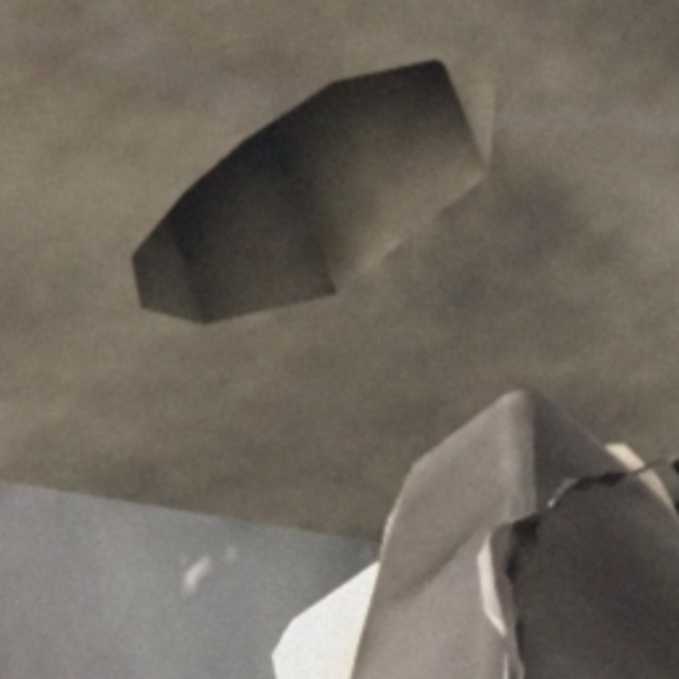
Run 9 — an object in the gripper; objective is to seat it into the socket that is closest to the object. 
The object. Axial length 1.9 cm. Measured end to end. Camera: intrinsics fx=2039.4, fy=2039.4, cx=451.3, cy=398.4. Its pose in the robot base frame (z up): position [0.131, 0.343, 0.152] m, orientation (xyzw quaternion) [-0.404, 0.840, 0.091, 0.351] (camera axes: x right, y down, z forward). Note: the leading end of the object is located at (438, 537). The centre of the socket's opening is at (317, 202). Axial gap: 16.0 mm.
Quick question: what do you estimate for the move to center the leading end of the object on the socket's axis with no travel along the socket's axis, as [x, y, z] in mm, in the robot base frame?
[0.0, -0.1, 0.0]
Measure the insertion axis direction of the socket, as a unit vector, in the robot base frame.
[0.99, -0.16, 0.00]
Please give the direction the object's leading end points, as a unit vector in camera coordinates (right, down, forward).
[-0.44, -0.85, 0.28]
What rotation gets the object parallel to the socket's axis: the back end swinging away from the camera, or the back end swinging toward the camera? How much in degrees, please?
Toward, 9°
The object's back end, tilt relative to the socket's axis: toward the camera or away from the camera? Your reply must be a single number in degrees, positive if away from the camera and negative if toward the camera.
+9
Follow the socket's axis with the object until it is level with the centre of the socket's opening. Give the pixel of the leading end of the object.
(316, 204)
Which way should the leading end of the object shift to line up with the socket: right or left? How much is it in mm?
Right, 0.1 mm
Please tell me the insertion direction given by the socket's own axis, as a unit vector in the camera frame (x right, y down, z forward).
[-0.32, -0.84, 0.44]
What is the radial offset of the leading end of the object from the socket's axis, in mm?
0.1 mm
